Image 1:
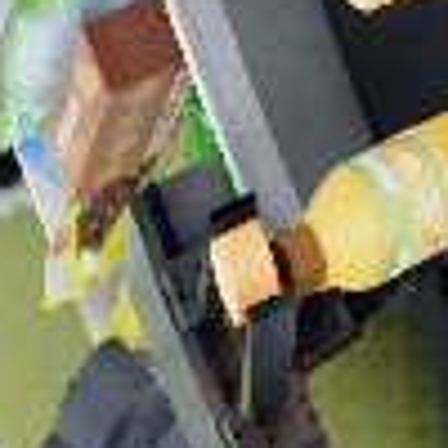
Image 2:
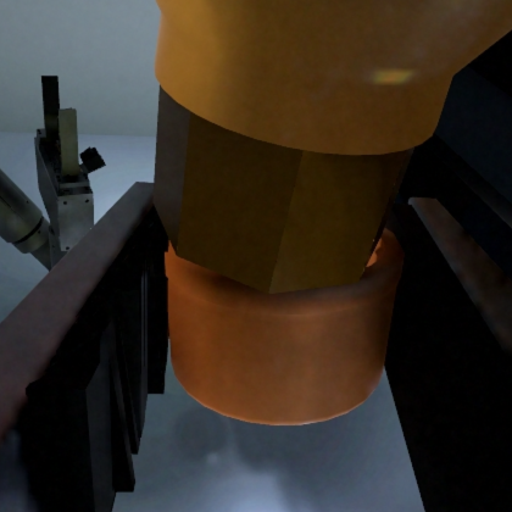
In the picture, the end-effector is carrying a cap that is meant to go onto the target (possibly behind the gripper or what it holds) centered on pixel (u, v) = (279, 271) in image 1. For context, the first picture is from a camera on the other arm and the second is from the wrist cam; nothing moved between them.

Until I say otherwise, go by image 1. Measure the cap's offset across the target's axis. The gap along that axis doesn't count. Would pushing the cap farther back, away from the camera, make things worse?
No
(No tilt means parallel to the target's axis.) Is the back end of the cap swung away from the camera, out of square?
Yes
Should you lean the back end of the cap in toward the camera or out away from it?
toward
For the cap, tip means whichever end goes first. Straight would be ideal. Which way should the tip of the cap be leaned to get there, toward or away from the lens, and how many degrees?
Away from the lens, 17°
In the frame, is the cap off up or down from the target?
up
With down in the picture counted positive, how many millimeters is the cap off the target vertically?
-4.8 mm
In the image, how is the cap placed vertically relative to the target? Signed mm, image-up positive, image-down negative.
+4.8 mm
